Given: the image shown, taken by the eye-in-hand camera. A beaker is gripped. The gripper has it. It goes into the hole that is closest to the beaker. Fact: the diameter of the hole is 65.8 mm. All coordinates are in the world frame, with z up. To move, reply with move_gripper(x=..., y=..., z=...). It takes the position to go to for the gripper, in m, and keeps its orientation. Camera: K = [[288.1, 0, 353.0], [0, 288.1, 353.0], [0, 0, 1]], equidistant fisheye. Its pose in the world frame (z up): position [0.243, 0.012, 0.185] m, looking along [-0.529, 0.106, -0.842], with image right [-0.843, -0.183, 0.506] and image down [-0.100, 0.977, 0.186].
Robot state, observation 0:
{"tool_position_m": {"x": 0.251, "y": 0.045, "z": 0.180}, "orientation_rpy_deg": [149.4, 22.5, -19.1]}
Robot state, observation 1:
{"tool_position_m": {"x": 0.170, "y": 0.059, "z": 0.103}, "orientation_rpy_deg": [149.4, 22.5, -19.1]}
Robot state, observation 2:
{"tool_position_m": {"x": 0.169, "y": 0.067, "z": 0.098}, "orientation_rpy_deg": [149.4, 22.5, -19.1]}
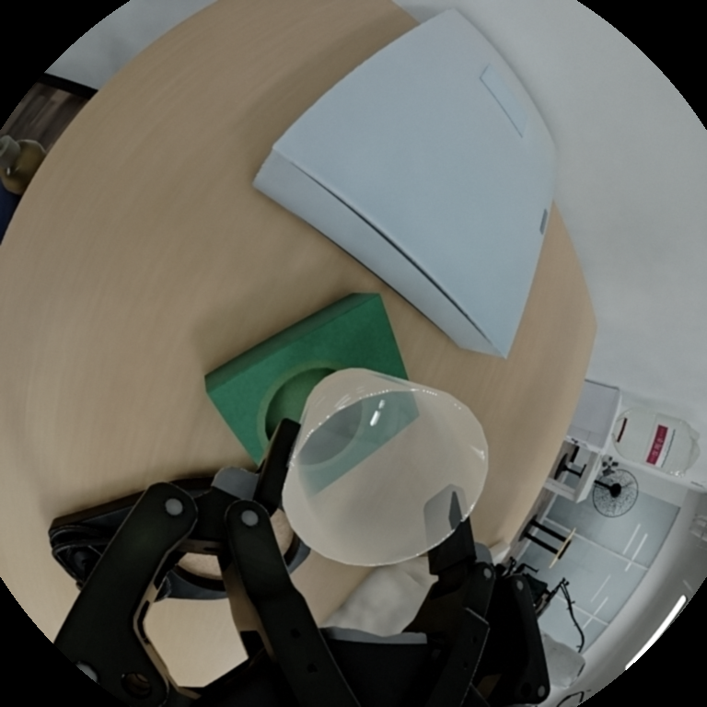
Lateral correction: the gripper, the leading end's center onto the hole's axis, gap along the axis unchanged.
move_gripper(x=0.184, y=0.075, z=0.098)
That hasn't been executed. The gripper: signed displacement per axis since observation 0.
{"x": -0.082, "y": 0.022, "z": -0.082}
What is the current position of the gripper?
{"x": 0.169, "y": 0.067, "z": 0.098}
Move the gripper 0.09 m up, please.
move_gripper(x=0.169, y=0.067, z=0.188)
